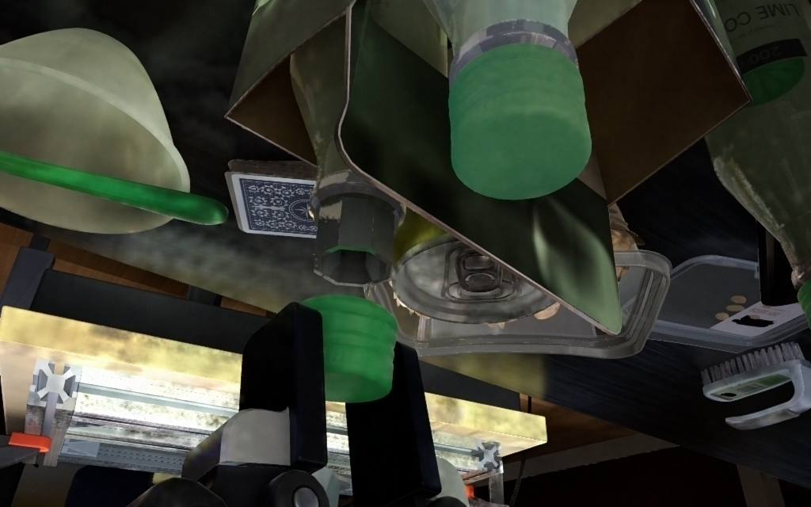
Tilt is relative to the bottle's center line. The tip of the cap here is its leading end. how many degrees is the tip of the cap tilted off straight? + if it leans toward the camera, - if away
+2°
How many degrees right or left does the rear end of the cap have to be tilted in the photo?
2° right.
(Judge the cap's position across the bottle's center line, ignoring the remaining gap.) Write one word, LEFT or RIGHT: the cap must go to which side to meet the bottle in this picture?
RIGHT
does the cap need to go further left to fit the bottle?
no
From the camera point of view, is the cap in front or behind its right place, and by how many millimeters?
Behind, 2.3 mm
